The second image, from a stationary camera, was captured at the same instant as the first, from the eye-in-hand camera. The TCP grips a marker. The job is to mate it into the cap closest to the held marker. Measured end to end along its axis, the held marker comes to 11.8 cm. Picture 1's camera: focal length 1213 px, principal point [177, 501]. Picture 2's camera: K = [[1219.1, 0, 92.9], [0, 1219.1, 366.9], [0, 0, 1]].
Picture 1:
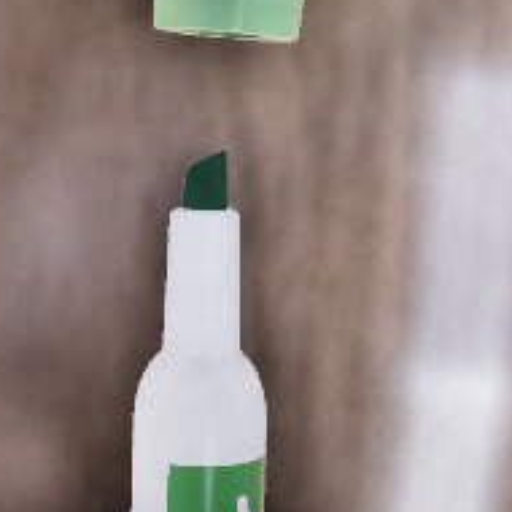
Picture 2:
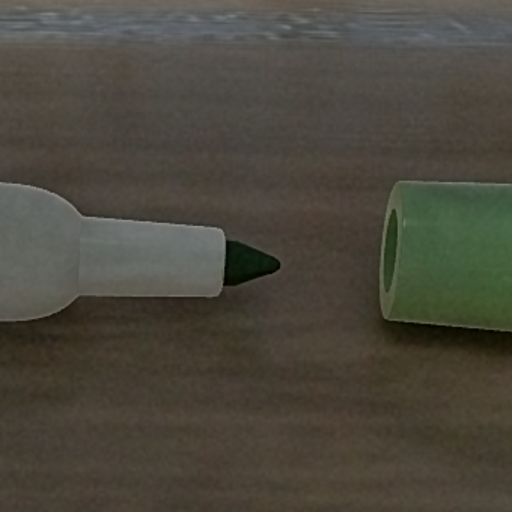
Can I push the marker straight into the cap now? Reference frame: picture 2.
No. Swing the marker's rear end 4° away from the camera, pivoting on its leading end. Shift the marker 2.4 mm up in the image and 1.2 mm towards the camera. Then slide it straight in.
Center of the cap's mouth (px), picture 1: [225, 34]
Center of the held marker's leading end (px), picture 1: [213, 150]
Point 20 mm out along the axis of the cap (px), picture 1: [208, 222]
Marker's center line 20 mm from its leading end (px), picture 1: [209, 326]
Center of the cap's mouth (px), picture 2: [390, 250]
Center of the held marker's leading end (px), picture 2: [279, 265]
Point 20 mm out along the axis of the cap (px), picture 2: [213, 240]
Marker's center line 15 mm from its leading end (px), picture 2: [149, 259]
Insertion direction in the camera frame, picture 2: [0.99, 0.07, -0.09]
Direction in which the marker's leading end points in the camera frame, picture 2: [1.00, 0.05, -0.02]
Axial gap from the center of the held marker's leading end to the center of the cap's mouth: 12.2 mm
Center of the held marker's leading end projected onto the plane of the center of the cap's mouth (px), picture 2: [387, 271]
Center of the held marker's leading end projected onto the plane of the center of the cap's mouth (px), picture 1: [224, 35]

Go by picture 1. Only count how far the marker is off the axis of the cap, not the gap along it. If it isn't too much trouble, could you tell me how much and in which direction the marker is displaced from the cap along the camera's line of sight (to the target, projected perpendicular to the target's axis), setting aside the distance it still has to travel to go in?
2.7 mm away from the camera
